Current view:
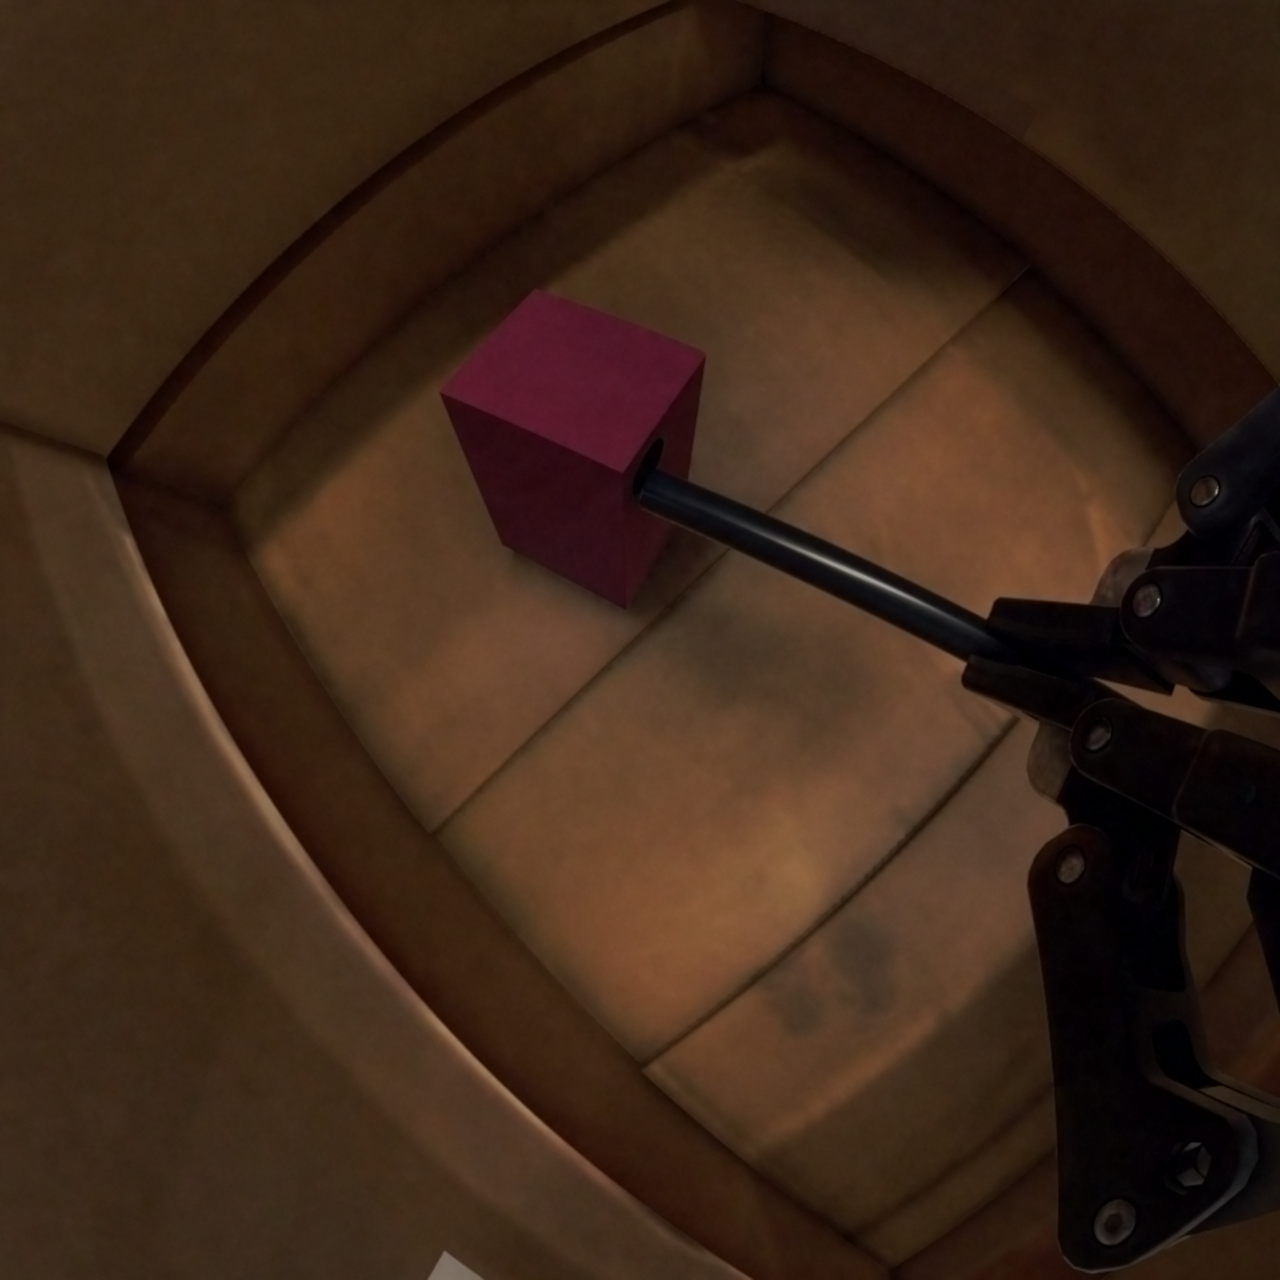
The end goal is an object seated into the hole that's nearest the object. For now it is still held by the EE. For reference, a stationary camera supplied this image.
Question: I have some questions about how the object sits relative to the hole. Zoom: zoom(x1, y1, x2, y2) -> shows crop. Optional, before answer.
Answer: zoom(500, 380, 730, 610)
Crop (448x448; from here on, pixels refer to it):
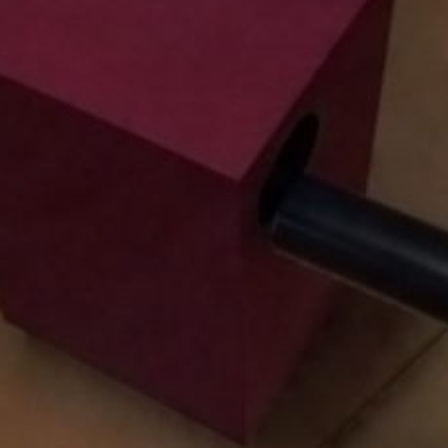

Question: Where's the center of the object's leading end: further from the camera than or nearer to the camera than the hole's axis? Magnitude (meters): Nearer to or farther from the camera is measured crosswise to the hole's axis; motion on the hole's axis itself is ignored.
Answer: 0.001 m nearer

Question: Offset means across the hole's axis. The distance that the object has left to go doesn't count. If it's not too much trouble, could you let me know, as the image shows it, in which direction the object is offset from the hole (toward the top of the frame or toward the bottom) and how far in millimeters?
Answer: Toward the bottom of the frame, 4 mm

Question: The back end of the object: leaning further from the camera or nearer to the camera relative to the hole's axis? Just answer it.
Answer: nearer

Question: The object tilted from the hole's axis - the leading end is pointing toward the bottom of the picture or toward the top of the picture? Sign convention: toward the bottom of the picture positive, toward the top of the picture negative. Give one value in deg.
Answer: 3

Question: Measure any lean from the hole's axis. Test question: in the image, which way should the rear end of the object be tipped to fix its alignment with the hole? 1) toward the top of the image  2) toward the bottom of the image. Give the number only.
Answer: 2

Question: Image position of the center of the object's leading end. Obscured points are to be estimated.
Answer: (291, 211)

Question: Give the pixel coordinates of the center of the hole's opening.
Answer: (289, 168)

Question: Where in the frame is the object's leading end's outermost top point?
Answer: (308, 172)

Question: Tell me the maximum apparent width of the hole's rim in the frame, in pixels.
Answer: 124

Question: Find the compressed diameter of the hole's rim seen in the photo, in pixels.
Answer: 31

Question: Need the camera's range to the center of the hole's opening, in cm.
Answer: 14.5 cm

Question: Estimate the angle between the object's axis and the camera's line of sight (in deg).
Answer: 68

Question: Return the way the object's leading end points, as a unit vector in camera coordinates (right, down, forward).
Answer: [-0.85, -0.44, 0.29]

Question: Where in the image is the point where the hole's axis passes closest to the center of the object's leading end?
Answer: (309, 178)

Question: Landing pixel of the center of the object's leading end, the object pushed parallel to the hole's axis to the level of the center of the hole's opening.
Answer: (270, 201)
